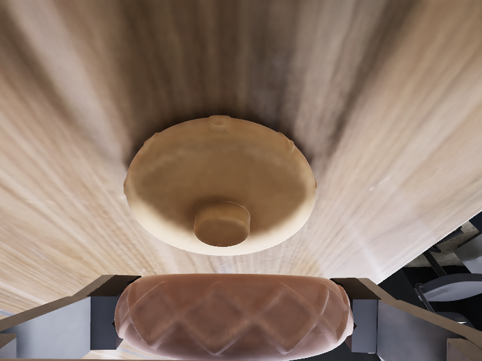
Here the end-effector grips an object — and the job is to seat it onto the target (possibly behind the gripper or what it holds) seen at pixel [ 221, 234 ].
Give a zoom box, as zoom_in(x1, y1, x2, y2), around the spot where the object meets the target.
zoom_in(110, 91, 380, 361)
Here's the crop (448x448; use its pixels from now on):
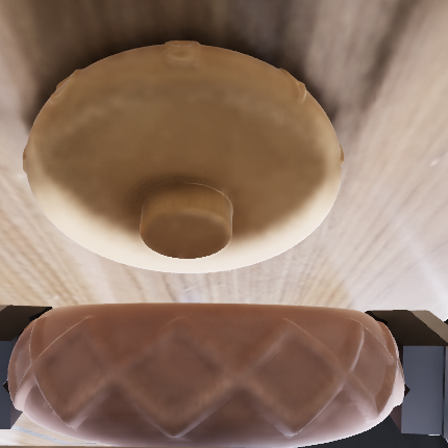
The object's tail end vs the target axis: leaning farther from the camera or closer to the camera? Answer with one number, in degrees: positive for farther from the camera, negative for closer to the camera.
+18
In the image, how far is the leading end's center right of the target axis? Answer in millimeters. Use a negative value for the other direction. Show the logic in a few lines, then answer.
Leading end at (209, 311), target at (185, 238)
Gap along the axis ≈ 19.5 mm
Pushed straight on, it lands at (209, 237)
Its miss has a component of 23.1 px right
Scale that way ≈ 3.61 px/mm
Offset = 23.1 / 3.61 = 6.4 mm
Answer: +6.4
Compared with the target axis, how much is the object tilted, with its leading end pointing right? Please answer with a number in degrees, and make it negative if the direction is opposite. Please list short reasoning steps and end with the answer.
Leading end at (209, 311)
20 mm back along its center line: (207, 420)
If it were straight, that would be at (209, 422)
The difference has a component of 1.4 px left
At about 5.08 px/mm, that's 1.4 / 5.08 = 0.3 mm
Its tail end leans asin(0.3 / 20) = 1° that way, so its leading end points right
Answer: +1
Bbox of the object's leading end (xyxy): [44, 300, 372, 316]
